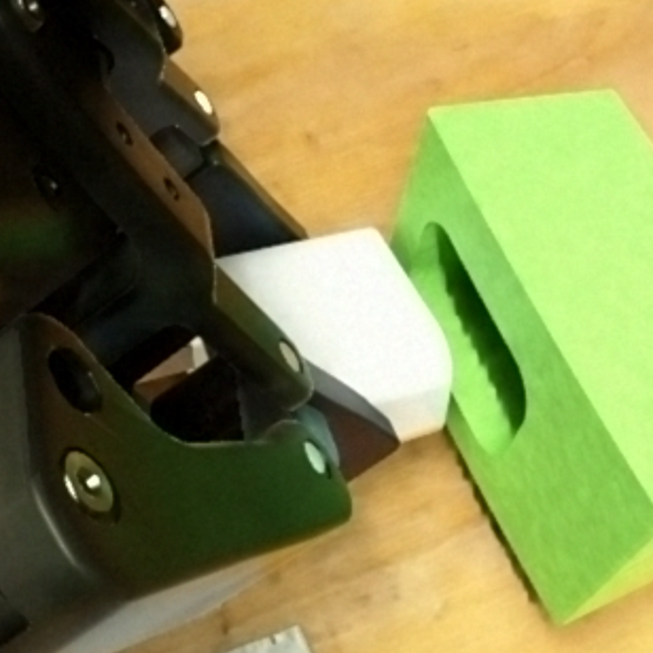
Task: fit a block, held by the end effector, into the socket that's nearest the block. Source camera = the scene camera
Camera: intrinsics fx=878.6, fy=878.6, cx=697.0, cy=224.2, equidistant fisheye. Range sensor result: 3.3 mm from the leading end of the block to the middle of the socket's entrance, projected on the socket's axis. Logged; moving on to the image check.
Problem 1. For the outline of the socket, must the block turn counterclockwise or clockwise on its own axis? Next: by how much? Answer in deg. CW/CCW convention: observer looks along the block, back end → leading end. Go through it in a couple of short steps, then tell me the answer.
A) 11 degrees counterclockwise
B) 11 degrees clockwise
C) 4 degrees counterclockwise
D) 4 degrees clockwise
Across its leading end, its midline runs from (361, 261) to (449, 402)
Matched to the socket, that would run from (363, 247) to (445, 414)
So it's rolled about 11° counterclockwise
Final answer: B
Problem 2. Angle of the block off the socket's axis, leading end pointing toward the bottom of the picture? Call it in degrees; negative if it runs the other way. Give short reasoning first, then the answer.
Leading end at (401, 327)
50 mm back along its center line: (159, 390)
If it were straight, that would be at (158, 386)
The difference has a component of 4.0 px toward the bottom of the picture
At about 5.66 px/mm, that's 4.0 / 5.66 = 0.7 mm
Its back end leans asin(0.7 / 50) = 1° that way, so its leading end points toward the top of the picture
Final answer: -1
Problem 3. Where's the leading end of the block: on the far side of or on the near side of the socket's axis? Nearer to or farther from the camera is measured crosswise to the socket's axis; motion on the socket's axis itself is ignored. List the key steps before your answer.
Leading end at (401, 327), socket at (461, 339)
Gap along the axis ≈ 3.3 mm
Pushed straight in, it lands at (415, 323)
Its miss has a component of 40.0 px to the far side
Scale that way ≈ 2.02 px/mm
Offset = 40.0 / 2.02 = 19.8 mm
Final answer: far side
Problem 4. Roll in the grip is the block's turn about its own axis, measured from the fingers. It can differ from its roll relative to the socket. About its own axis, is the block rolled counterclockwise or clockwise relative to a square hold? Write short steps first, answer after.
Across its leading end, its midline runs from (361, 261) to (449, 402)
Square in the fingers, that would run from (362, 251) to (447, 411)
So it's rolled about 8° counterclockwise
Final answer: counterclockwise
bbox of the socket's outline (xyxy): [409, 221, 526, 456]
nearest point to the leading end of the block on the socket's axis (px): (445, 343)
